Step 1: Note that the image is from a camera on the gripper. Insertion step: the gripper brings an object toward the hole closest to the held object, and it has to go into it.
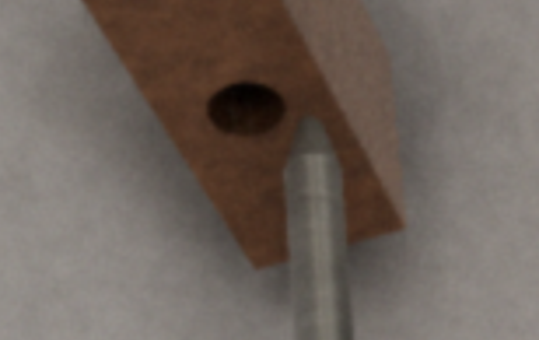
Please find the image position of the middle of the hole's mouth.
[246, 109]
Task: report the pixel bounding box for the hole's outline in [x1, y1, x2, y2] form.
[207, 82, 285, 135]
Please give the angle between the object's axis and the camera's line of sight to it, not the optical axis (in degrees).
47.4°
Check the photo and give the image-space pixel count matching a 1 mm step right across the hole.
9.3
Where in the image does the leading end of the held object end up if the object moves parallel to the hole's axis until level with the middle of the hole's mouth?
[307, 94]
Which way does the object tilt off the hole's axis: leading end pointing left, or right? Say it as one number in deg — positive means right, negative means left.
0.3
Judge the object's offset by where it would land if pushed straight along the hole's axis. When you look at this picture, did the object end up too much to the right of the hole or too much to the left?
right
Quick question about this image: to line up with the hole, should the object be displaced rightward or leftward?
It should be displaced leftward.
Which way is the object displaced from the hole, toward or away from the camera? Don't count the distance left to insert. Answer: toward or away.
toward
